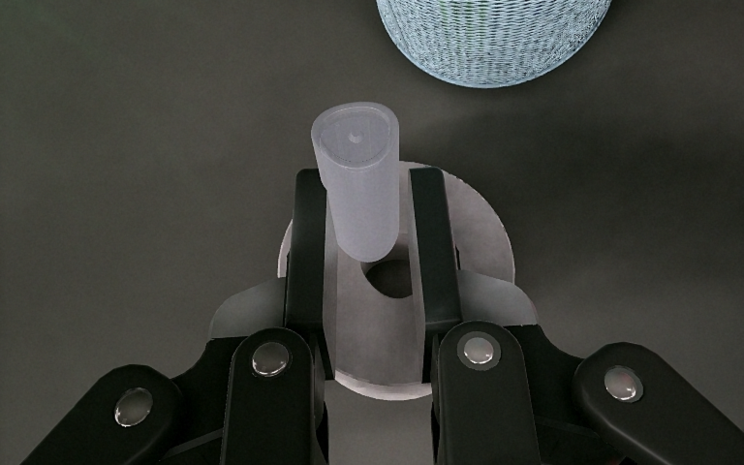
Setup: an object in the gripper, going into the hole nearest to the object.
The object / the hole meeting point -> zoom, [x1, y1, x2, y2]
[200, 40, 510, 350]
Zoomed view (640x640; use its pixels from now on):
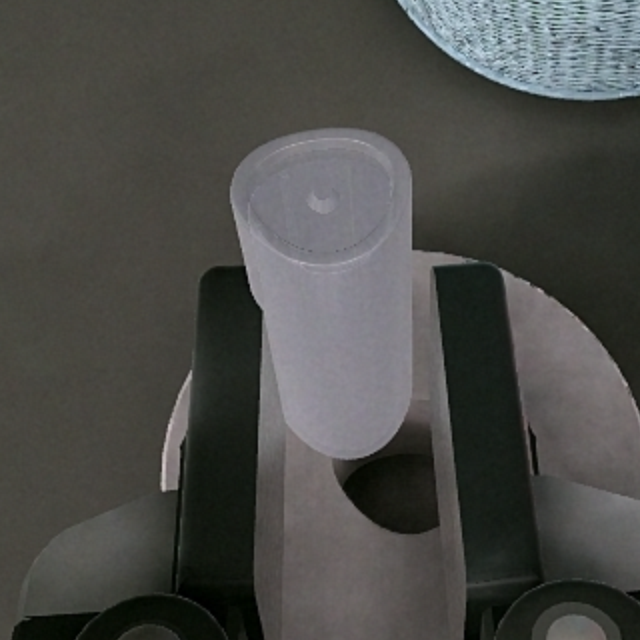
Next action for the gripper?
Swing the object's rear end 8° towards the camera, pivoting on its leading end. Shift the object 6.6 mm right and 2.3 mm towards the camera. Then guide it straight in.
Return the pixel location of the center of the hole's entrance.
[404, 462]
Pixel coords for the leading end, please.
[345, 396]
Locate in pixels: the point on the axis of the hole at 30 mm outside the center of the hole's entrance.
[408, 363]
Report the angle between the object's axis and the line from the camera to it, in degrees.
31
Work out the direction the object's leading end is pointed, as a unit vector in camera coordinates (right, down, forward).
[0.05, 0.51, 0.86]
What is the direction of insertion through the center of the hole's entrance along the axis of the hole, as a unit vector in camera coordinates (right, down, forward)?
[0.03, 0.38, 0.93]
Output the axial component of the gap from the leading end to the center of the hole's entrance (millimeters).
16.2
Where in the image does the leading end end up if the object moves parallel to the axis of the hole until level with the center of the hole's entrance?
[350, 446]
